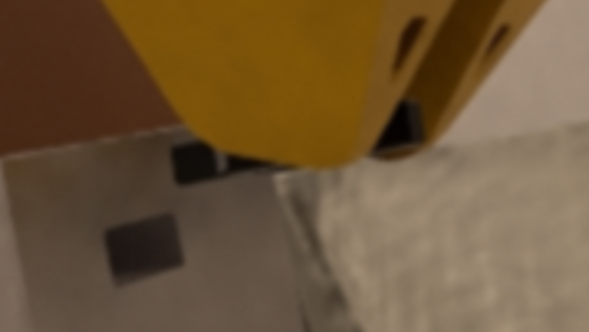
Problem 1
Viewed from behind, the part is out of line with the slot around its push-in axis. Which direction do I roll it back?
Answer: Counterclockwise
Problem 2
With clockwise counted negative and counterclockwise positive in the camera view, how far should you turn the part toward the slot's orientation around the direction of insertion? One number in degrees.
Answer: +6°
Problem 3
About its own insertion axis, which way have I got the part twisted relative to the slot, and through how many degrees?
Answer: Clockwise, through 6 degrees.
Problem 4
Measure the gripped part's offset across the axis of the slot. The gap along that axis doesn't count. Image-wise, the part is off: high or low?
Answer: High
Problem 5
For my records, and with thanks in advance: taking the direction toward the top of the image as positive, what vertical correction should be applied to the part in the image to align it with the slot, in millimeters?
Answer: -7 mm
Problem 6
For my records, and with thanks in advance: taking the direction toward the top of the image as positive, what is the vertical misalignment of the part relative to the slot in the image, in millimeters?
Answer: +7 mm
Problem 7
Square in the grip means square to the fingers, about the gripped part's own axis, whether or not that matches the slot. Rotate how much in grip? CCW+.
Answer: +6°
